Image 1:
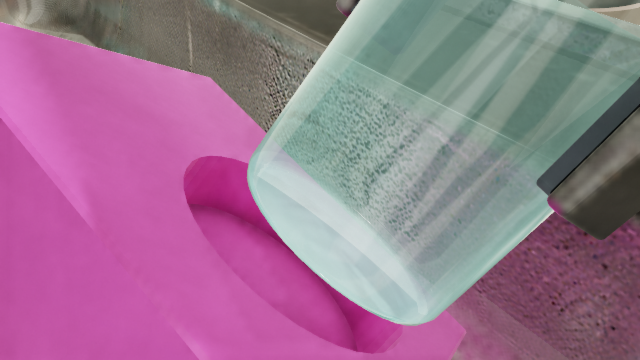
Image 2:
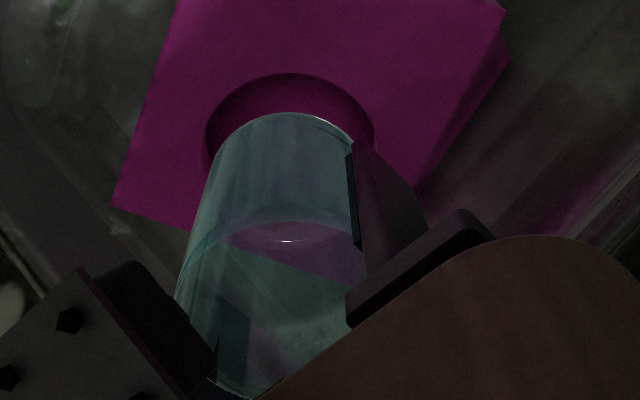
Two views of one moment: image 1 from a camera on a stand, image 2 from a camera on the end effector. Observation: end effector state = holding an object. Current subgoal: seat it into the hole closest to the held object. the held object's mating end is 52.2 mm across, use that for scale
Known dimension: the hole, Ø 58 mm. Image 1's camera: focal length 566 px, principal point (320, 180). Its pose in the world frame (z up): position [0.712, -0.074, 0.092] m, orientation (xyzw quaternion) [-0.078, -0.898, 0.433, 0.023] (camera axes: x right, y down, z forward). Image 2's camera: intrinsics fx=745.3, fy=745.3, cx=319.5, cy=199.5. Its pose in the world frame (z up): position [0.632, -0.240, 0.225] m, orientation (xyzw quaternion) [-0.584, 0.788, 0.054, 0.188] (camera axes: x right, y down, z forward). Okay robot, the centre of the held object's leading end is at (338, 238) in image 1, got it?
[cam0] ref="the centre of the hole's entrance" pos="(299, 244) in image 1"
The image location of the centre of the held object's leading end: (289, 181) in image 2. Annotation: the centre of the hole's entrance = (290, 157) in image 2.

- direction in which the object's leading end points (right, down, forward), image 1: [-0.62, 0.74, 0.26]
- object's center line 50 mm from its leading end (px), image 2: (290, 269)
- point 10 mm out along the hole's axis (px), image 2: (289, 171)
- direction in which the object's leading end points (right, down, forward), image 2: [-0.04, -0.49, 0.87]
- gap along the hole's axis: 6.6 mm
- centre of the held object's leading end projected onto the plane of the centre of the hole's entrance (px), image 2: (289, 172)
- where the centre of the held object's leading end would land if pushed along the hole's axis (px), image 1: (319, 260)

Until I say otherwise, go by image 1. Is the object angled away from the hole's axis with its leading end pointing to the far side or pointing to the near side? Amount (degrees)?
near side, 1°

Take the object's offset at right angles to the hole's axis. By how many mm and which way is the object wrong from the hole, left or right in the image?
5.5 mm right

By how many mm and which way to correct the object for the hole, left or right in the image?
5.5 mm left

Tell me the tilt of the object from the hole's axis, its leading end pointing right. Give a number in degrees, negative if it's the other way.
0
